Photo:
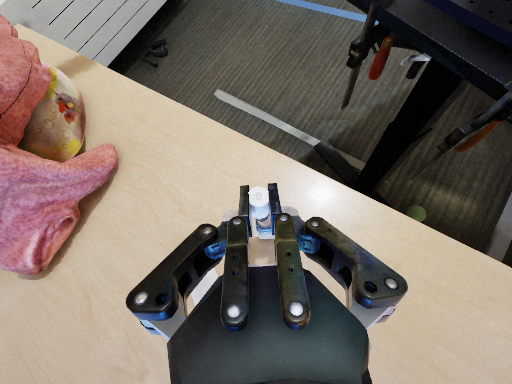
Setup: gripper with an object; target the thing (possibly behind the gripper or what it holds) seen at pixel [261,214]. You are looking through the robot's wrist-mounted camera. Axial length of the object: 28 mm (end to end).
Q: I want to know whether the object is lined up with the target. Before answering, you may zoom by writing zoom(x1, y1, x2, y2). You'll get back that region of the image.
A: zoom(210, 170, 310, 270)
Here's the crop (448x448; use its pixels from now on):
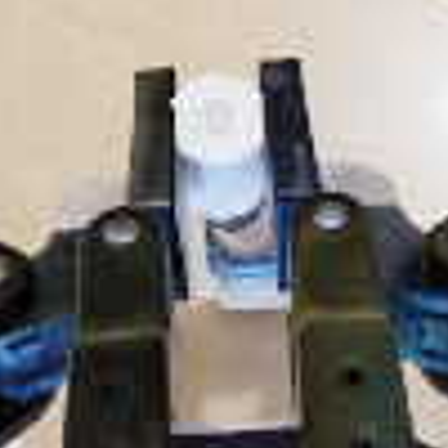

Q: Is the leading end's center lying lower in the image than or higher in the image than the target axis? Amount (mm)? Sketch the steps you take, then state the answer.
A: Leading end at (222, 173), target at (230, 198)
Gap along the axis ≈ 5.1 mm
Pushed straight on, it lands at (227, 180)
Its miss has a component of 18.2 px up in the image
Scale that way ≈ 4.98 px/mm
Offset = 18.2 / 4.98 = 3.7 mm
Answer: 3.7 mm higher

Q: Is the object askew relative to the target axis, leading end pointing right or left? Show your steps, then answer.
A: Leading end at (222, 173)
20 mm back along its center line: (219, 134)
If it were straight, that would be at (203, 145)
The difference has a component of 15.8 px right
At about 5.68 px/mm, that's 15.8 / 5.68 = 2.8 mm
Its upper end leans asin(2.8 / 20) = 8° that way, so its leading end points left
Answer: Left

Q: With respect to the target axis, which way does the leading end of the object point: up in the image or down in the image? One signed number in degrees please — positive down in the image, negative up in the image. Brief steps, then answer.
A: Leading end at (222, 173)
20 mm back along its center line: (219, 134)
If it were straight, that would be at (203, 145)
The difference has a component of 10.6 px up in the image
At about 5.54 px/mm, that's 10.6 / 5.54 = 1.9 mm
Its upper end leans asin(1.9 / 20) = 5° that way, so its leading end points down in the image
Answer: 5

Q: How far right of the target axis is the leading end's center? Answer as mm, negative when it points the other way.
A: -0.7
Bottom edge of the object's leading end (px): (223, 218)
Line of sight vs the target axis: 16 degrees
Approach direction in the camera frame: [0.18, 0.31, 0.93]
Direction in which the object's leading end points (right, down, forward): [0.04, 0.41, 0.91]
